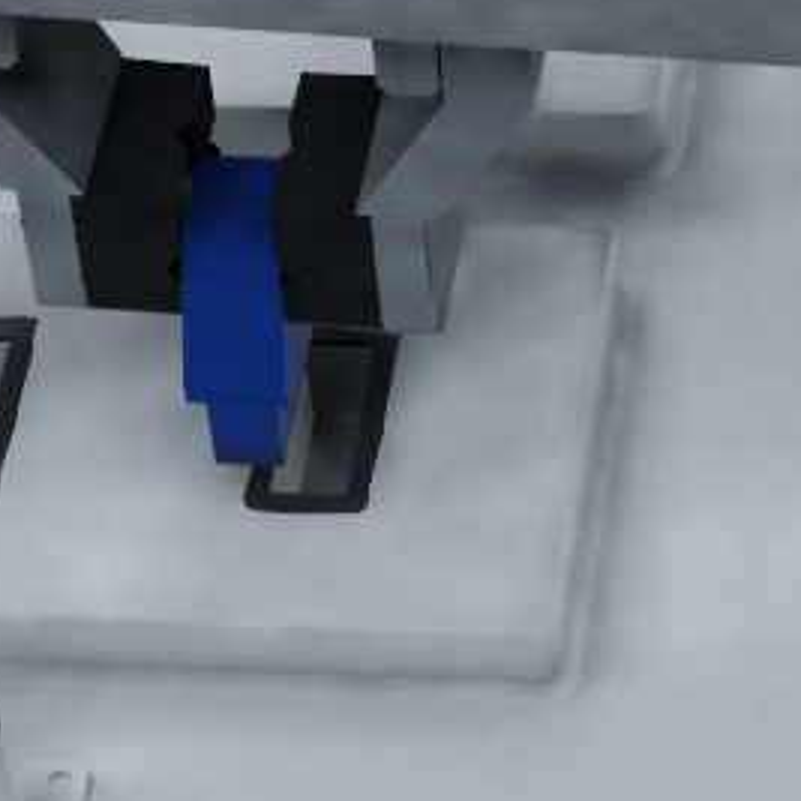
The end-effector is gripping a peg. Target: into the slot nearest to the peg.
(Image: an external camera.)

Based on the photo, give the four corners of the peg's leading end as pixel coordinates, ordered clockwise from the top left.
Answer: (245, 318), (314, 321), (284, 466), (214, 463)
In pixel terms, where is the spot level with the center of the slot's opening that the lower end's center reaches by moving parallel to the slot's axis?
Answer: (273, 431)
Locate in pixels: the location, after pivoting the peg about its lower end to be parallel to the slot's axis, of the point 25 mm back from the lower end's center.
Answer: (227, 208)
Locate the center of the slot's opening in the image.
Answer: (323, 416)
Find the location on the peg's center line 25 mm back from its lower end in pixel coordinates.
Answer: (237, 205)
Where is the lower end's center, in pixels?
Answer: (265, 391)
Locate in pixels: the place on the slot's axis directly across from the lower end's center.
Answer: (315, 375)
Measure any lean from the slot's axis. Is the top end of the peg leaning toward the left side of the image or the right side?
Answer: Right side
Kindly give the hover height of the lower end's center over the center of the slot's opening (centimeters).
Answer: 0.57 cm
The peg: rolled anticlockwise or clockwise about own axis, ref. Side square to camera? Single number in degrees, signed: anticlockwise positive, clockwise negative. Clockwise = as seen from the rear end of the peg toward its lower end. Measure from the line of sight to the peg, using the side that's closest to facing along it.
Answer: -15
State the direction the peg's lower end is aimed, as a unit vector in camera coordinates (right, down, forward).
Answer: [0.08, 0.70, 0.71]
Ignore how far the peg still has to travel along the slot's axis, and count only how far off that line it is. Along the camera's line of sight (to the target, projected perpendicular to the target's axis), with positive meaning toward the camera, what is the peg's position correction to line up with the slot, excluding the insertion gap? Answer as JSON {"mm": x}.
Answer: {"mm": -0.7}
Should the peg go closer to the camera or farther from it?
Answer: Farther
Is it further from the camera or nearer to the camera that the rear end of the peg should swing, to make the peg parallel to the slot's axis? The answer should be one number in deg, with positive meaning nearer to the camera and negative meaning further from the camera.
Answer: 1
